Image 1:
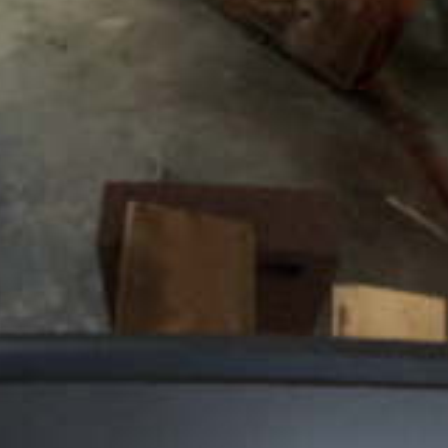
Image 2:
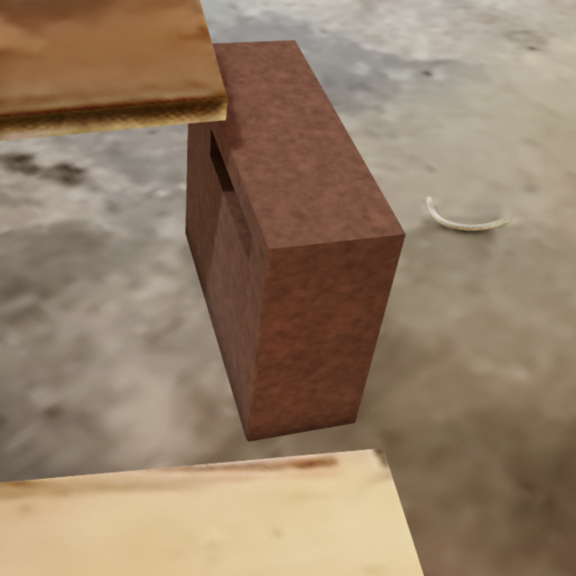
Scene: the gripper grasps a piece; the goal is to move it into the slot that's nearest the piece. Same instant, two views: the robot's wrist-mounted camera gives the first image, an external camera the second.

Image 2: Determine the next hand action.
Twist the piece 11.6° counterclockwise, as seen from its tail end. Move the piece 37 mm down in the image. Then push it straight in.
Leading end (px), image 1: (191, 217)
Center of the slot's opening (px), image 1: (242, 268)
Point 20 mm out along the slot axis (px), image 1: (242, 311)
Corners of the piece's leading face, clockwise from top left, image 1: (128, 200), (257, 221), (250, 234), (125, 214)
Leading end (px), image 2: (211, 45)
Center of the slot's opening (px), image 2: (229, 192)
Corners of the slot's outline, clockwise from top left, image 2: (211, 128), (252, 236), (249, 264), (209, 155)
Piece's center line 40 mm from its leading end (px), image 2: (46, 58)
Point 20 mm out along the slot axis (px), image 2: (151, 199)
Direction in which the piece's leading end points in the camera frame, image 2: [0.96, -0.15, 0.24]
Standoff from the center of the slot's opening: 2 mm
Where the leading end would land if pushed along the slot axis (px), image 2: (217, 45)
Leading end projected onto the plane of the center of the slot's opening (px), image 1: (191, 213)
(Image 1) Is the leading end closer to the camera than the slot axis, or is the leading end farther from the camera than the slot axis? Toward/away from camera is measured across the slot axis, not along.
Closer
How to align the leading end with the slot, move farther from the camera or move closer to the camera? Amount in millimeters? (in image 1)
Farther, 32 mm
